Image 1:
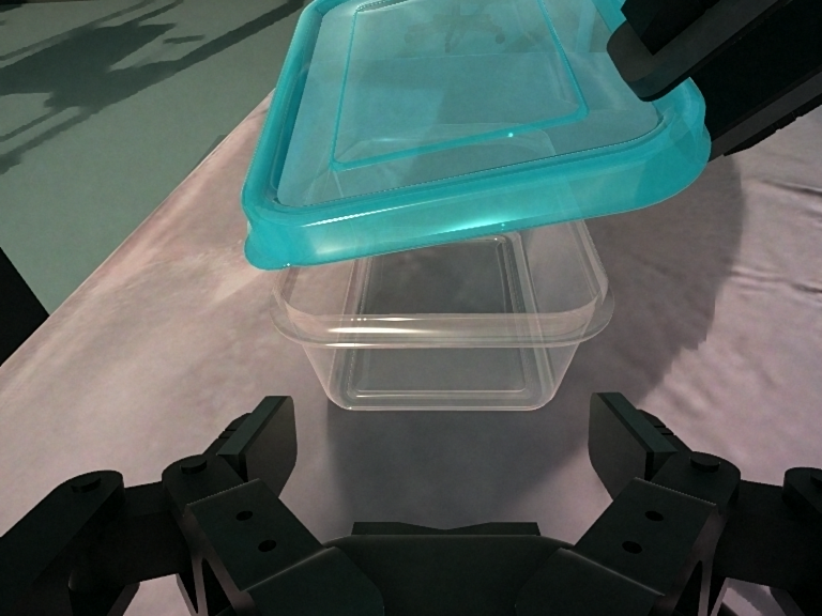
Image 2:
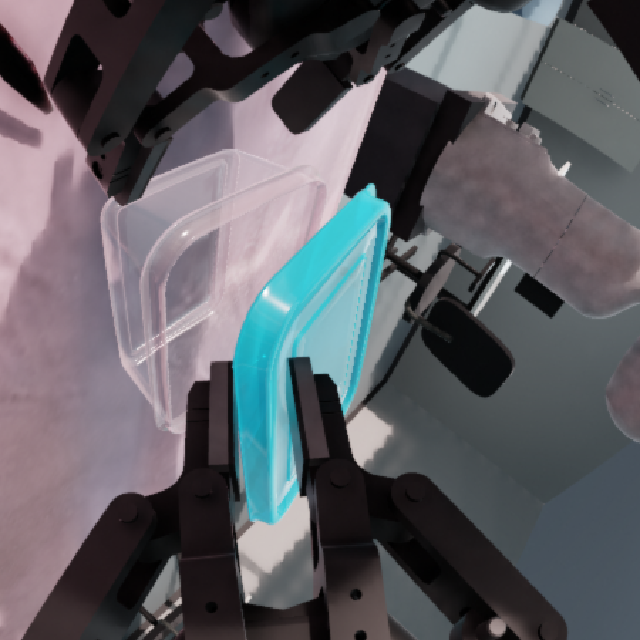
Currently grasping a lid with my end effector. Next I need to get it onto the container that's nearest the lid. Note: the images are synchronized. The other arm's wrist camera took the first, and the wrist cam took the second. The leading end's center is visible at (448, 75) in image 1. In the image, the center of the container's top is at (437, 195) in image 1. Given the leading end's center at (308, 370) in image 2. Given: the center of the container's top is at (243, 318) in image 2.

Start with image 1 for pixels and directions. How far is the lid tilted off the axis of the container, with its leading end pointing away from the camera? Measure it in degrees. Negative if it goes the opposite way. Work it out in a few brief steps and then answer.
If it were straight, the lid would be seen about 73° from end-on
It's seen about 64° from end-on
Its rear end leans 73 - 64 = 9° towards the camera, so its leading end points away from the camera
Answer: 9
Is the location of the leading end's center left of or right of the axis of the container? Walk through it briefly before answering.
Leading end at (448, 75), container at (437, 195)
Gap along the axis ≈ 43.1 mm
Pushed straight on, it lands at (448, 200)
Its miss has a component of 10.8 px right
Scale that way ≈ 2.73 px/mm
Offset = 10.8 / 2.73 = 4.0 mm
Answer: Right
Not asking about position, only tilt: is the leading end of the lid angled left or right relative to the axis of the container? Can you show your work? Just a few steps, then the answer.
Leading end at (448, 75)
10 mm back along its center line: (442, 42)
If it were straight, that would be at (448, 39)
The difference has a component of 6.2 px left
At about 3.44 px/mm, that's 6.2 / 3.44 = 1.8 mm
Its rear end leans asin(1.8 / 10) = 10° that way, so its leading end points right
Answer: Right
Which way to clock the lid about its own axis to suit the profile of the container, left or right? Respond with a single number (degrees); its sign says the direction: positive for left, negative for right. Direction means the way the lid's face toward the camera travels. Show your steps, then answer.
Across its leading end, its midline runs from (281, 114) to (638, 30)
Matched to the container, that would run from (282, 113) to (639, 31)
So it's rolled about 1° right
Answer: 1
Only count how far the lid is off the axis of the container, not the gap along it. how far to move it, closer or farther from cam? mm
farther, 4.3 mm
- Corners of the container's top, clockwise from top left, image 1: (332, 127), (544, 120), (626, 317), (256, 320)
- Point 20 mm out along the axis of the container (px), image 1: (436, 143)
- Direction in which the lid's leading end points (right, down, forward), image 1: [0.23, 0.61, 0.76]
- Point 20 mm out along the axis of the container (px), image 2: (274, 341)
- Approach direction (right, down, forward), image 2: [-0.76, -0.60, 0.25]
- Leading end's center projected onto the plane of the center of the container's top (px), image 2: (238, 315)
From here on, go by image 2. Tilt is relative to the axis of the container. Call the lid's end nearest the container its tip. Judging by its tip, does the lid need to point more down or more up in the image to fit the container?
up
